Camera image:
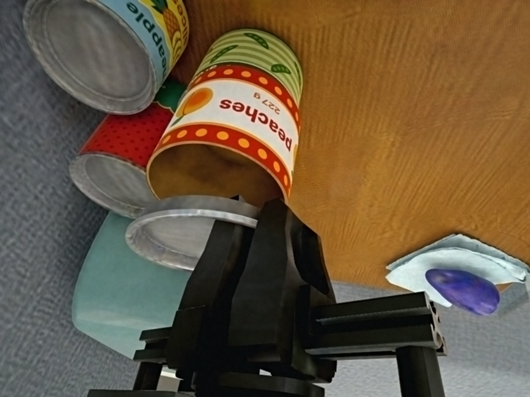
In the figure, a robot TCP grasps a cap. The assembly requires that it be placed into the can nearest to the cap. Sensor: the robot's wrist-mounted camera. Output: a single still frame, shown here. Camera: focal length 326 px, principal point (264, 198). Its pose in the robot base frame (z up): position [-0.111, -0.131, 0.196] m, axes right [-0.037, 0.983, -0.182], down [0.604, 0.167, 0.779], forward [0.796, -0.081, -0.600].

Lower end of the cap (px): (213, 231)
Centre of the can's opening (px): (216, 195)
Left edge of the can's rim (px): (148, 172)
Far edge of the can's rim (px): (206, 227)
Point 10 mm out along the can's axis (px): (210, 212)
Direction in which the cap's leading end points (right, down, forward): [0.05, -0.86, 0.50]
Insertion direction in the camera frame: [0.18, -0.78, 0.60]
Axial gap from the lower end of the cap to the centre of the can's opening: 18.5 mm
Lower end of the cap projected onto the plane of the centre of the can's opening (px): (224, 197)

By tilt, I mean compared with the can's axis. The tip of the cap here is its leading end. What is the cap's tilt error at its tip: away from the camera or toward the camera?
The tip is off by 5° toward the camera.

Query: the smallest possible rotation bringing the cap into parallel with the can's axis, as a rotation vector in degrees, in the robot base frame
[8, -7, 0]

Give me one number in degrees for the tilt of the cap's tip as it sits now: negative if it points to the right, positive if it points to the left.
+9°

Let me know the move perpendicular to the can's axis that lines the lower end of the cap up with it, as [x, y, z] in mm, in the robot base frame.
[-0.8, -3.7, 0.0]
